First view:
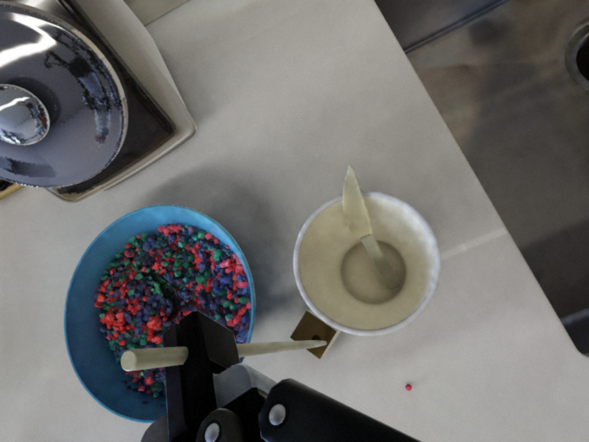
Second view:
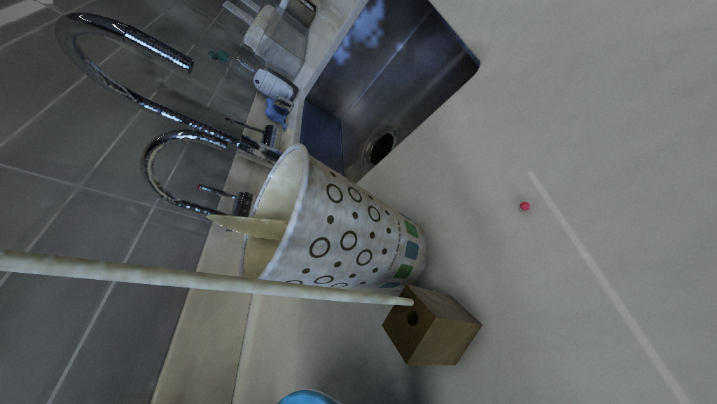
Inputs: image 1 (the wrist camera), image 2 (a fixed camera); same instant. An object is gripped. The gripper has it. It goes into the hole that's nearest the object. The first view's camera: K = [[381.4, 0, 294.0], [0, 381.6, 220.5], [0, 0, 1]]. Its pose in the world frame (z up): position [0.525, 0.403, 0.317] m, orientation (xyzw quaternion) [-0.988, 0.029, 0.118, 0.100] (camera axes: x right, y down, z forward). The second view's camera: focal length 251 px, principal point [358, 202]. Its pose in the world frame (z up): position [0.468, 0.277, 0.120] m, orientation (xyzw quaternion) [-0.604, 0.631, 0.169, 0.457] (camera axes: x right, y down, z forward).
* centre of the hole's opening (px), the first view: [316, 340]
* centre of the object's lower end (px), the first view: [324, 342]

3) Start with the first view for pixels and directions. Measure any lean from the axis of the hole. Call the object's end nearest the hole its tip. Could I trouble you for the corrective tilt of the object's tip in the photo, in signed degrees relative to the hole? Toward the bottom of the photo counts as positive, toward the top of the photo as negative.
-5°
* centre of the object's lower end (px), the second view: [412, 302]
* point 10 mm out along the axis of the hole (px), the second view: [399, 316]
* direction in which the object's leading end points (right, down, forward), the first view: [0.30, 0.27, 0.92]
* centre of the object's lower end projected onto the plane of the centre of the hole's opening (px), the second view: [416, 303]
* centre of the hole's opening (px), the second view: [412, 318]
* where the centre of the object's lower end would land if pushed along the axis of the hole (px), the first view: [325, 342]
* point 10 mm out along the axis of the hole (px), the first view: [313, 341]
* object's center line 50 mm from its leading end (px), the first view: [307, 344]
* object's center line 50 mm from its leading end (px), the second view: [324, 293]
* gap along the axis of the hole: 3.3 mm

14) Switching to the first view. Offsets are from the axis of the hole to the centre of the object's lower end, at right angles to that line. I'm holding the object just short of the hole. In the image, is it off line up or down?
down

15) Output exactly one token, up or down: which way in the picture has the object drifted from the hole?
down
